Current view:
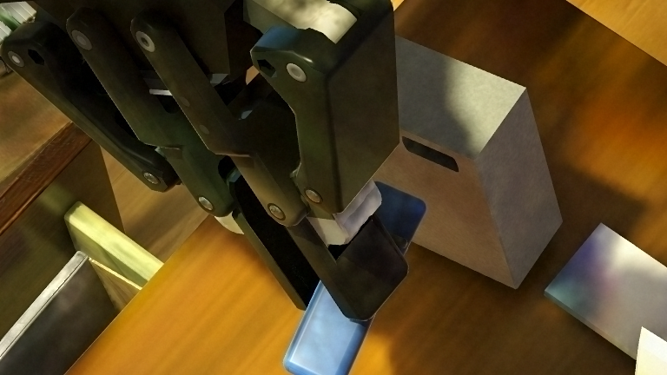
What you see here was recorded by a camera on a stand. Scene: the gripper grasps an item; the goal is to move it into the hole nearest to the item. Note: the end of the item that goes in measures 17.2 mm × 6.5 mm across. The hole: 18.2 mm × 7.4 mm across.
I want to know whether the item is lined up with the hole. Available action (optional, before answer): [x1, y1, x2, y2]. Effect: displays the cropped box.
[220, 15, 580, 375]
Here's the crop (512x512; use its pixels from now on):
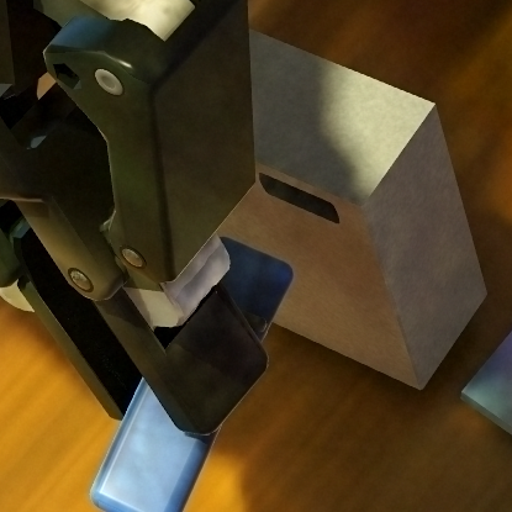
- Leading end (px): [257, 251]
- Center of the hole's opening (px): [298, 198]
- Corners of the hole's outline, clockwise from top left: [255, 170], [334, 204], [341, 226], [263, 192]
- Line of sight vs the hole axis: 67.1 degrees
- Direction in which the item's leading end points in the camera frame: [0.44, -0.86, 0.26]
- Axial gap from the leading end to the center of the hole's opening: 14 mm
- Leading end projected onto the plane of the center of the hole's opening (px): [296, 197]
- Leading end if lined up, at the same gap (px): [259, 252]
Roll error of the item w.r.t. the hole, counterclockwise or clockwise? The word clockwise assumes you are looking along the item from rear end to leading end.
Clockwise
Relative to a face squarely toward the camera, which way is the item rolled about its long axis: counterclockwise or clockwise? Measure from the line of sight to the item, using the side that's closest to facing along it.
Counterclockwise
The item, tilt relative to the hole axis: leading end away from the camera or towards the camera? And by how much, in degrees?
Towards, 5.4 degrees
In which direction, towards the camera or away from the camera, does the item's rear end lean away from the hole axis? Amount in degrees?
Away, 5.4 degrees
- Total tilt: 10.2 degrees
